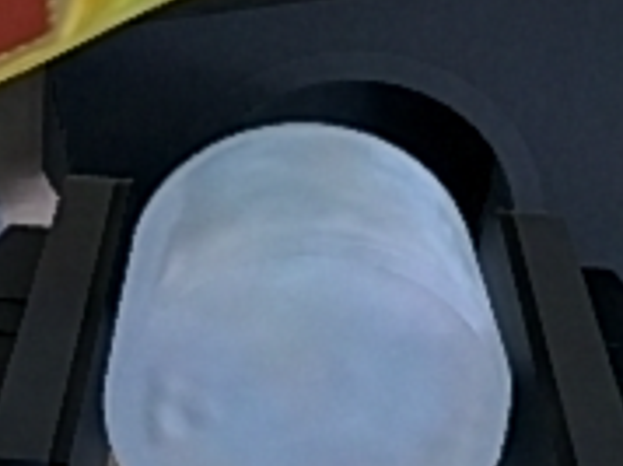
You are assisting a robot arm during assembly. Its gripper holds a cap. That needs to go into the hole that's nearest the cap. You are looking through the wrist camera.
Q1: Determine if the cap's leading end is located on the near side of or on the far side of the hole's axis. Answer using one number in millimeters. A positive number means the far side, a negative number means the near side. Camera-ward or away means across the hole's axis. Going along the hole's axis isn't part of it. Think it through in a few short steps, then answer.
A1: Leading end at (299, 273), hole at (348, 232)
Gap along the axis ≈ 8.8 mm
Pushed straight in, it lands at (297, 232)
Its miss has a component of 5.5 px to the near side
Scale that way ≈ 7.47 px/mm
Offset = 5.5 / 7.47 = 0.7 mm
Answer: -0.7
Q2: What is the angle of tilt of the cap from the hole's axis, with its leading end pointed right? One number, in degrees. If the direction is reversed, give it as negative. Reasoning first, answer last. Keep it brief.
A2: Leading end at (299, 273)
20 mm back along its center line: (306, 388)
If it were straight, that would be at (306, 387)
The difference has a component of 0.2 px left
At about 10.6 px/mm, that's 0.2 / 10.6 = 0.0 mm
Its tail end leans asin(0.0 / 20) = 0° that way
Answer: 0
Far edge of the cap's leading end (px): (314, 410)
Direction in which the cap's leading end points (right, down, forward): [0.01, -0.40, 0.92]
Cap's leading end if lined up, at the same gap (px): (354, 273)
